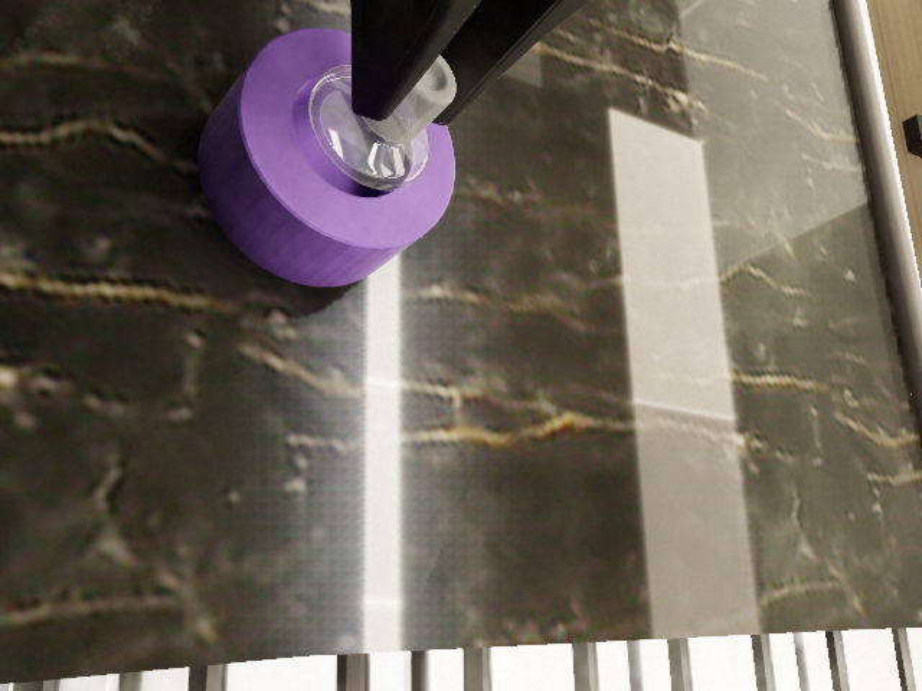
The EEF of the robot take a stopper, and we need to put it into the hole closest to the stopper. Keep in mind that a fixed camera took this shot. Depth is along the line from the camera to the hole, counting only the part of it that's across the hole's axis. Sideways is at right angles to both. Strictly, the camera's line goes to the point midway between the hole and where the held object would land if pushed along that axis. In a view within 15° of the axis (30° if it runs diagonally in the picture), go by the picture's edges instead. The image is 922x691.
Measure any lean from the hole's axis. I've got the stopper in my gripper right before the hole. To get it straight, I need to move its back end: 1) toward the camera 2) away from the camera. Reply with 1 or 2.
1
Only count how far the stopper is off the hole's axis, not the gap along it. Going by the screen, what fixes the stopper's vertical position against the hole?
Bring it higher
